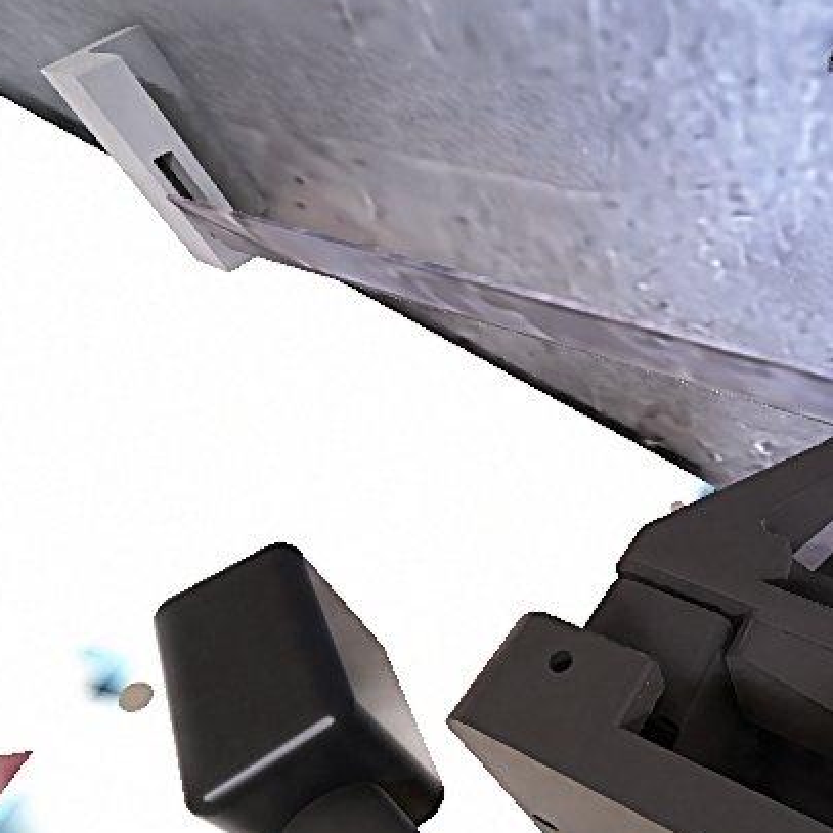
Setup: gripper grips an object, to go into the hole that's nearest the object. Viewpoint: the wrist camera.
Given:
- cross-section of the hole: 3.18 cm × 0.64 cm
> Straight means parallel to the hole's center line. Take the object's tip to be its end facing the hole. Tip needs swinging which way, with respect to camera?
Away from the camera.
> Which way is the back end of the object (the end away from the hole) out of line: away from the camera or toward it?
Away from the camera
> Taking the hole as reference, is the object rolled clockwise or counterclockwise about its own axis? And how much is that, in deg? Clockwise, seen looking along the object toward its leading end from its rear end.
counterclockwise, 16°
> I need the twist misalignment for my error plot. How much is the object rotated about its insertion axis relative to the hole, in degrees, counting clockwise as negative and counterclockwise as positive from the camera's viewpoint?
16°
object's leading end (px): (200, 222)
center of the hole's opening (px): (193, 196)
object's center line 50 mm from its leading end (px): (298, 250)
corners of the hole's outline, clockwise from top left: (151, 159), (170, 150), (231, 230), (215, 240)
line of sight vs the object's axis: 31°
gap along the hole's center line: 10.2 mm
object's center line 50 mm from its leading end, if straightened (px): (273, 246)
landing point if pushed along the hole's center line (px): (187, 218)
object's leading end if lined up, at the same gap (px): (206, 200)
